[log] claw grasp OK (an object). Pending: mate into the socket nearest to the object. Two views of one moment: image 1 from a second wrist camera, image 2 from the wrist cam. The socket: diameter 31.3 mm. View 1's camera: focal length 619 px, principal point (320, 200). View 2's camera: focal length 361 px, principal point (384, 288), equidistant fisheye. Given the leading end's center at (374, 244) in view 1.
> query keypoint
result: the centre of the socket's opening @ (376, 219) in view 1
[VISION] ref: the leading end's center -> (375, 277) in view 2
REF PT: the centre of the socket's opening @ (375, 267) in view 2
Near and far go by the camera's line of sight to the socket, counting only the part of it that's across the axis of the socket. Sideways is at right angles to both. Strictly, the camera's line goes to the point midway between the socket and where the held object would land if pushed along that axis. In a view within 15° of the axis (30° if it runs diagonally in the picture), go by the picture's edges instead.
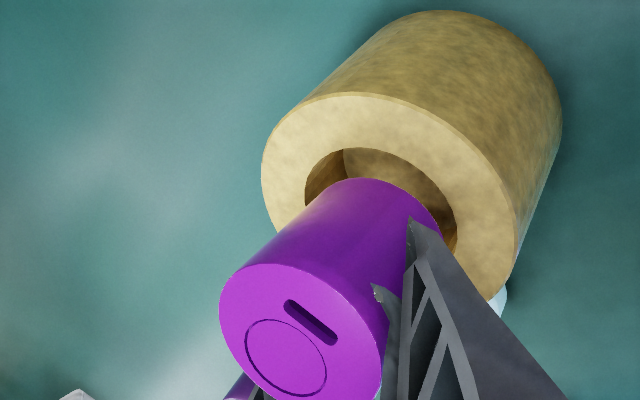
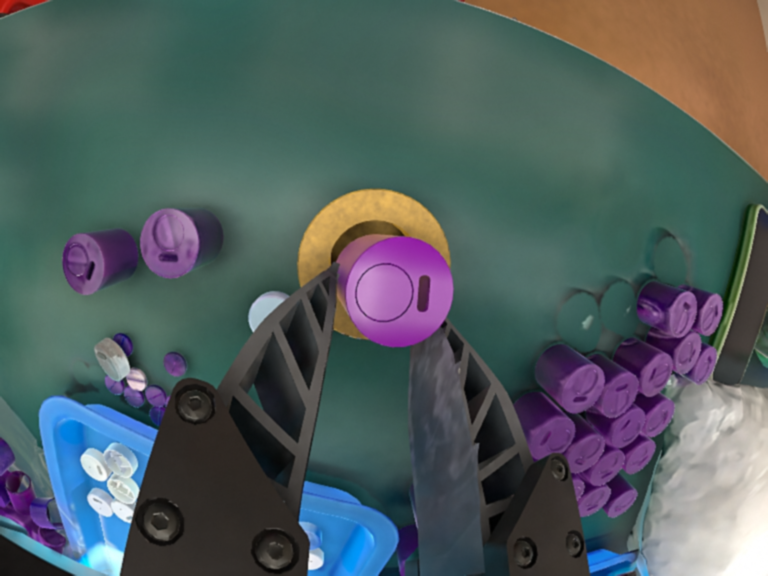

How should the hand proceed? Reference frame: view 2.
Swing the object's back end 7.8 deg left and 2.9 deg toward the bottom of the picture, pivoting on its leading end. Shift the object 2.2 mm toward the top of the picture. Then slide it straight in.

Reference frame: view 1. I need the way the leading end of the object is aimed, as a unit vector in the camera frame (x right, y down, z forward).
[0.46, -0.43, 0.78]

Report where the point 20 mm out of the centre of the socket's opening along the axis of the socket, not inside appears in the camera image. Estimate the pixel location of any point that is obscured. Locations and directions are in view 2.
(380, 278)

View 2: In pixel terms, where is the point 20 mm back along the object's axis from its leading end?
(391, 286)

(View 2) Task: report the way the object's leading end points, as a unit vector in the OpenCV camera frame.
[-0.23, -0.16, 0.96]

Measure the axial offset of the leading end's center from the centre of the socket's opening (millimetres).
5.6

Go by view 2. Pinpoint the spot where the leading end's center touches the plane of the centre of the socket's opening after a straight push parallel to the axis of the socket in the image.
(374, 273)

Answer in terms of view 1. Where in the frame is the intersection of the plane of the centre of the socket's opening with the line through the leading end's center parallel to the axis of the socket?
(386, 227)

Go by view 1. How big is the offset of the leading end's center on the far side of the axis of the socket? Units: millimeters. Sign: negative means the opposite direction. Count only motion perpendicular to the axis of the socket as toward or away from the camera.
0.3
